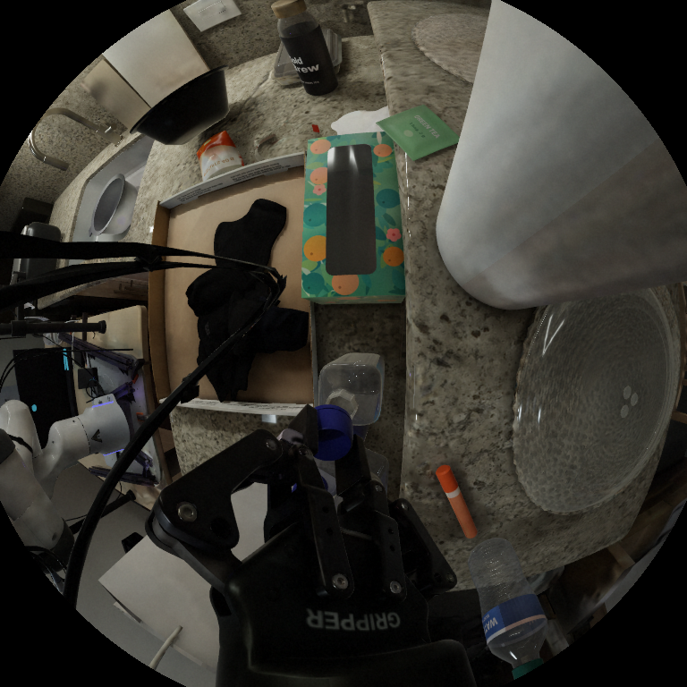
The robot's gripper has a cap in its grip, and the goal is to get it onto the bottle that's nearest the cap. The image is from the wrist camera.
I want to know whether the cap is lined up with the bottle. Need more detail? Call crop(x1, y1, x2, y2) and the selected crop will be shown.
crop(270, 370, 370, 470)
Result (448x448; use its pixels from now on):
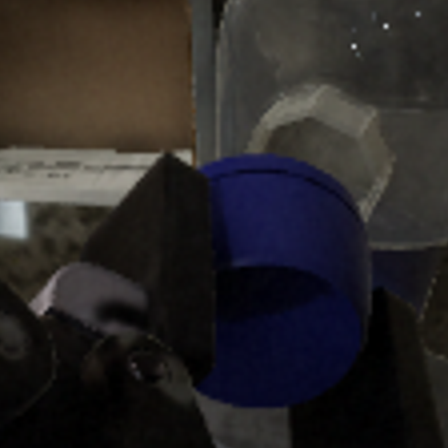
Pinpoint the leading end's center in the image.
(256, 242)
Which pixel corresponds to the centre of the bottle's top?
(308, 181)
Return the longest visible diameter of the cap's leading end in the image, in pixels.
220 px
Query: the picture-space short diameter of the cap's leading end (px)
175 px
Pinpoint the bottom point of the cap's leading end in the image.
(257, 326)
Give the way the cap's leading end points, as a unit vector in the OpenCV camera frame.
[-0.09, -0.32, 0.94]
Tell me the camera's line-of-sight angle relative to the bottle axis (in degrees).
21°
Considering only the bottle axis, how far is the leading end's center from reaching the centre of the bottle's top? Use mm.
36.5 mm
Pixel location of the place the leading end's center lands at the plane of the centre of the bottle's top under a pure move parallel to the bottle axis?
(306, 169)
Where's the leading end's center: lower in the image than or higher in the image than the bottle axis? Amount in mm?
Higher, 2.1 mm
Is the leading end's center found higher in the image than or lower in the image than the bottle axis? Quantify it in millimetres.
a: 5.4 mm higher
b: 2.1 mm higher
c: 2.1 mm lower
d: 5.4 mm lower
b
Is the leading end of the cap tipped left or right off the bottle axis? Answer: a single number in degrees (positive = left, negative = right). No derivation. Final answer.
15
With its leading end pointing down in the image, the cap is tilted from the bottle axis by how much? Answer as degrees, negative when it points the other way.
-16
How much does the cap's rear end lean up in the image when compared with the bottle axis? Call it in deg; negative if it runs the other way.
-16
